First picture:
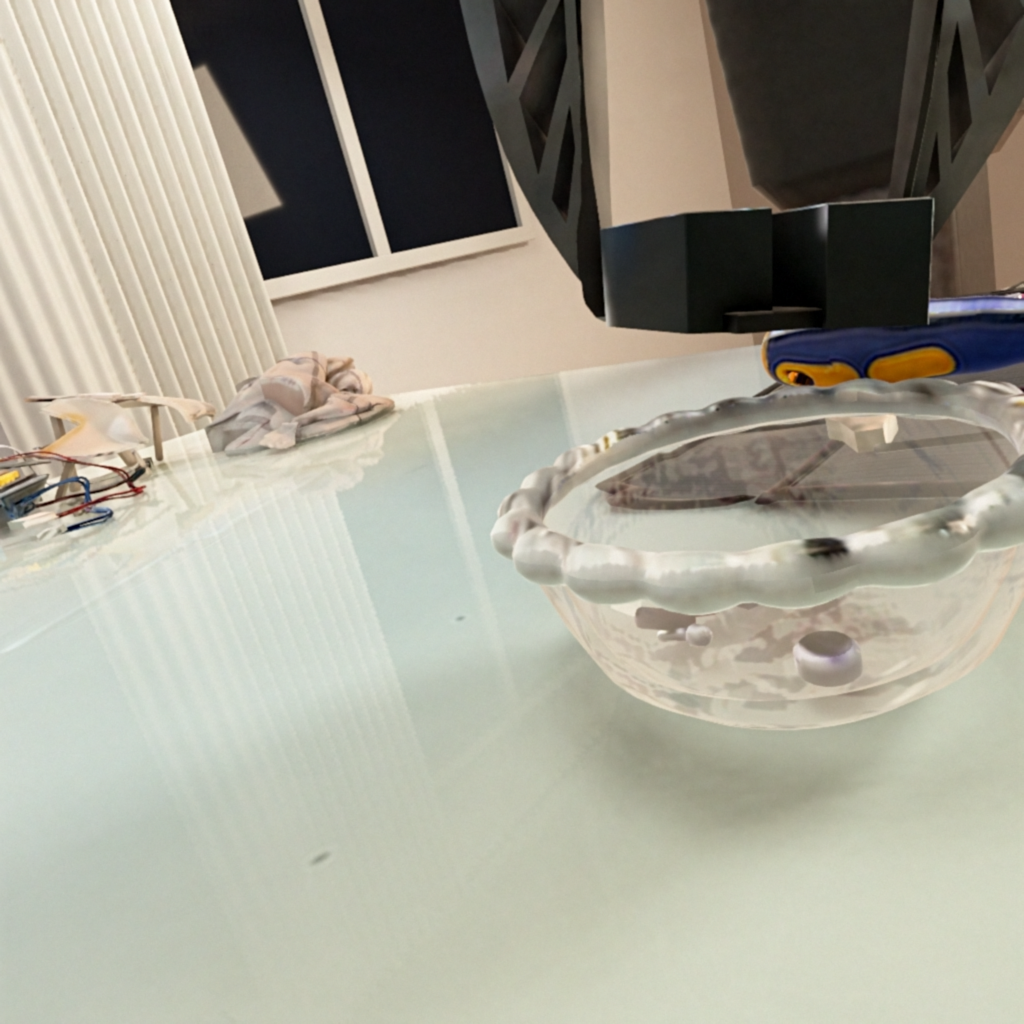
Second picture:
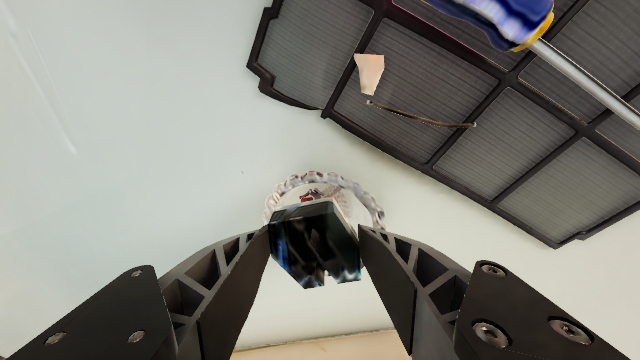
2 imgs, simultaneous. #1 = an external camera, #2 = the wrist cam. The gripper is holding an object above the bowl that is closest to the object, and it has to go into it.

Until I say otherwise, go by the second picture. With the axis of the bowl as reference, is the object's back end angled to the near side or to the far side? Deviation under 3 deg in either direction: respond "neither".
Near side
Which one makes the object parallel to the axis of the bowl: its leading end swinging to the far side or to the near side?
Near side
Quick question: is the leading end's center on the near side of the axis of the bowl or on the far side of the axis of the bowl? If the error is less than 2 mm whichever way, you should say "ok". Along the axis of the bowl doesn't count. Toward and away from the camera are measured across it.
Near side
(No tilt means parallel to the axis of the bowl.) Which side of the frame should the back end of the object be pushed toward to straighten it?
Left
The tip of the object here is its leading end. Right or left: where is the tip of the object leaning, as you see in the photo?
left
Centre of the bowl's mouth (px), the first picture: (757, 453)
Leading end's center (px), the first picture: (743, 321)
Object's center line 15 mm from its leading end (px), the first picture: (746, 229)
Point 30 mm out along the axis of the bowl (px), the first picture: (726, 266)
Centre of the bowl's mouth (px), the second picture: (321, 231)
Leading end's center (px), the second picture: (317, 235)
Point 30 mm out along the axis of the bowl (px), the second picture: (313, 265)
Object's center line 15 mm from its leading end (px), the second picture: (317, 253)
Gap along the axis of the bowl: 19.6 mm
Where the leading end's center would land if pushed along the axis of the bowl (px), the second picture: (322, 216)
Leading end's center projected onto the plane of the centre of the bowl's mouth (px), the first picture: (761, 431)
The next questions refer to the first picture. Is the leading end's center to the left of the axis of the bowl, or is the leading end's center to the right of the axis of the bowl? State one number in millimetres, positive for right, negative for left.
1.2
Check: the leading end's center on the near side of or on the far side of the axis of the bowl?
Far side
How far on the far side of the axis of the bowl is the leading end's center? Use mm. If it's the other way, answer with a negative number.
13.4
